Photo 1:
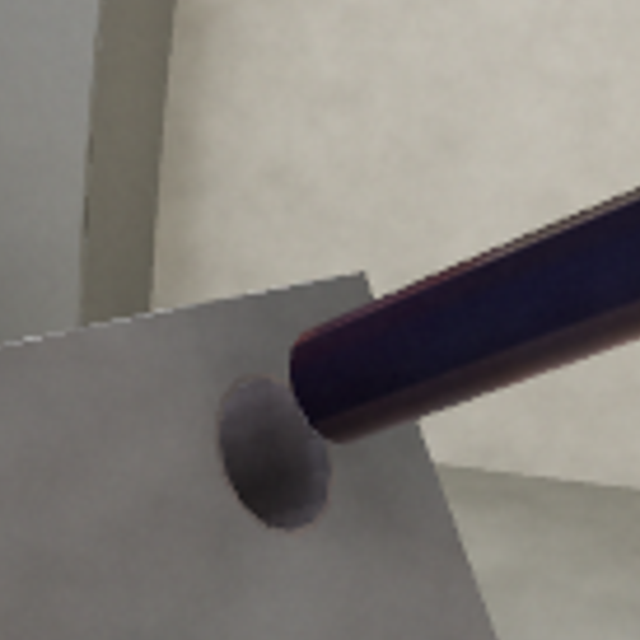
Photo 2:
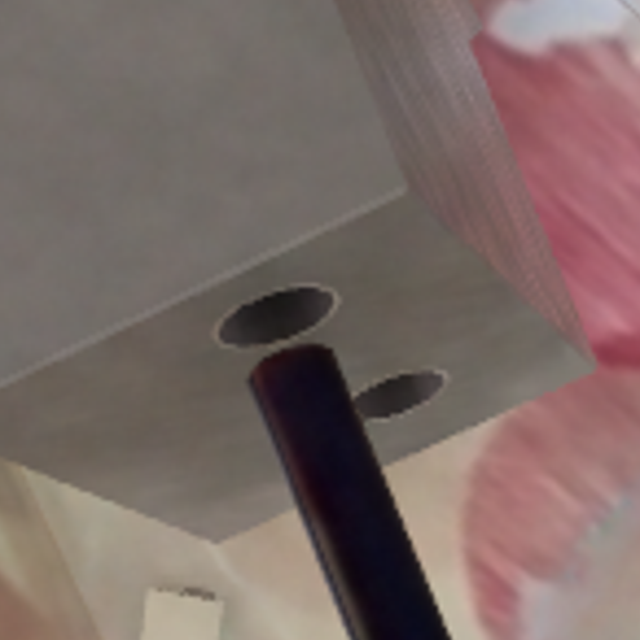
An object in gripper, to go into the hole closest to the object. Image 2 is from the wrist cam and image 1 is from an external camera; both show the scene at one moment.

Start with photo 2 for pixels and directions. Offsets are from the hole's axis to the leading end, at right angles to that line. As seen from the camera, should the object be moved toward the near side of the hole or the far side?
far

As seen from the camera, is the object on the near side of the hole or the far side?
near

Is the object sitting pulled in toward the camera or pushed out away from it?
Pulled in toward the camera, 3 mm.
